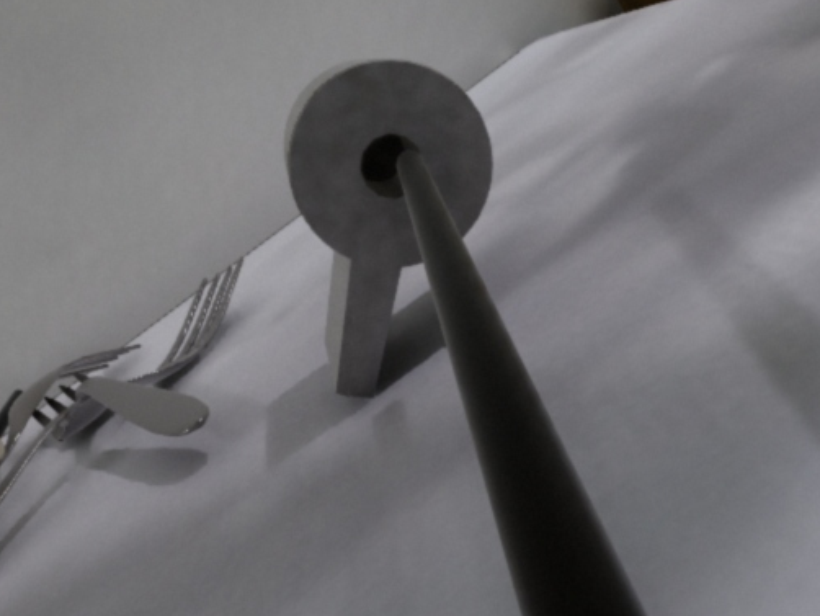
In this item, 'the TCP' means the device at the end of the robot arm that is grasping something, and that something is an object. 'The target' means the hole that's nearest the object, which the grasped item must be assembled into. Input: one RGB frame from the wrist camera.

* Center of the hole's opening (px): x=392, y=166
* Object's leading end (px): x=409, y=162
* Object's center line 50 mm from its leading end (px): x=441, y=245
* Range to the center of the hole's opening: 19.8 cm
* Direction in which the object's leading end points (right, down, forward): [-0.14, -0.40, 0.90]
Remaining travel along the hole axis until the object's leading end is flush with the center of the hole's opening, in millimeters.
Hard to tell when looking along the axis: roughly 5 to 25 mm. A side view would settle it.
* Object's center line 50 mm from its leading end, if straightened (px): x=459, y=197
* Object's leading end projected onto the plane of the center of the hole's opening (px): x=402, y=158
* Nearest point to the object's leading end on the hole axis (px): x=398, y=171
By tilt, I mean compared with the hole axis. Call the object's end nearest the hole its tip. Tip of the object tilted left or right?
Right
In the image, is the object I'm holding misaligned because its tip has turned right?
Yes
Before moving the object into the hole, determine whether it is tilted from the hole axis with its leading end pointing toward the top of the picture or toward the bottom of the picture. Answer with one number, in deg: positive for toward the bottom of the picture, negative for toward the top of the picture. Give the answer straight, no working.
-7
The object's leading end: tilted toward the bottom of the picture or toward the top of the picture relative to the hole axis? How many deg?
Up, 7 degrees
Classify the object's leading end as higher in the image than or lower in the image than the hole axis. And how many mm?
Higher, 1.4 mm
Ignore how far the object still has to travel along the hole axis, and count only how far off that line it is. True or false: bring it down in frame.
True
